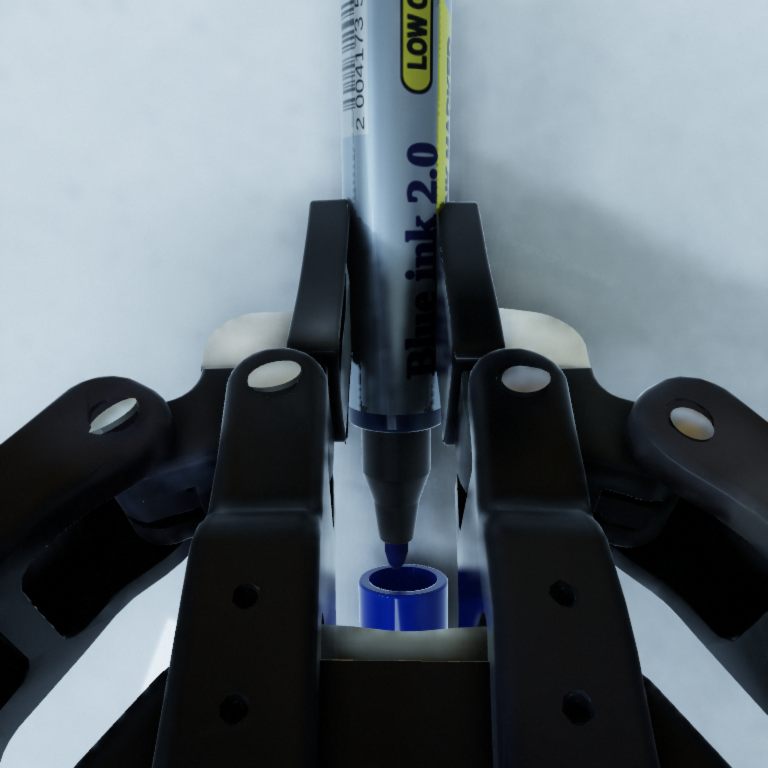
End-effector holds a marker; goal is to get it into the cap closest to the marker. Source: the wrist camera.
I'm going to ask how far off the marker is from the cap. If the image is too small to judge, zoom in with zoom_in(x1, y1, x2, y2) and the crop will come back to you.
zoom_in(300, 400, 500, 600)
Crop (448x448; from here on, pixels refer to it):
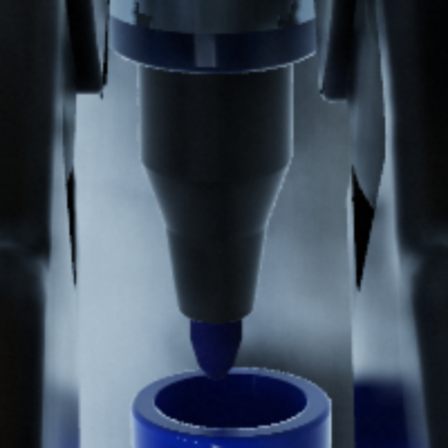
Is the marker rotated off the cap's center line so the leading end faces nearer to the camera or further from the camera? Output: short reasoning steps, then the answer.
If it were straight, the marker would be seen about 70° from end-on
It's seen about 61° from end-on
Its tail end leans 70 - 61 = 9° nearer to the camera, so its leading end points further from the camera
=> Further
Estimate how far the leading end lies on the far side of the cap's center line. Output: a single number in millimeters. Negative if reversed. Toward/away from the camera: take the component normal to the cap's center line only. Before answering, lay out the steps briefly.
Leading end at [216, 378], cap at [230, 400]
Gap along the axis ≈ 2.3 mm
Pushed straight in, it lands at [216, 404]
Its miss has a component of 4.4 px nearer to the camera
Scale that way ≈ 4.11 px/mm
Offset = 4.4 / 4.11 = 1.1 mm
=> -1.1
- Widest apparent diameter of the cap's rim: 153 px
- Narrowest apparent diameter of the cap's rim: 56 px
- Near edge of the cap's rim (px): [231, 429]
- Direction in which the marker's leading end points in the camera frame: [0.01, 0.97, 0.23]
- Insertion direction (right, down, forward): [0.01, 1.00, 0.07]
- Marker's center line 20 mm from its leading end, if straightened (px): [213, 153]
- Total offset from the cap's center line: 1.7 mm
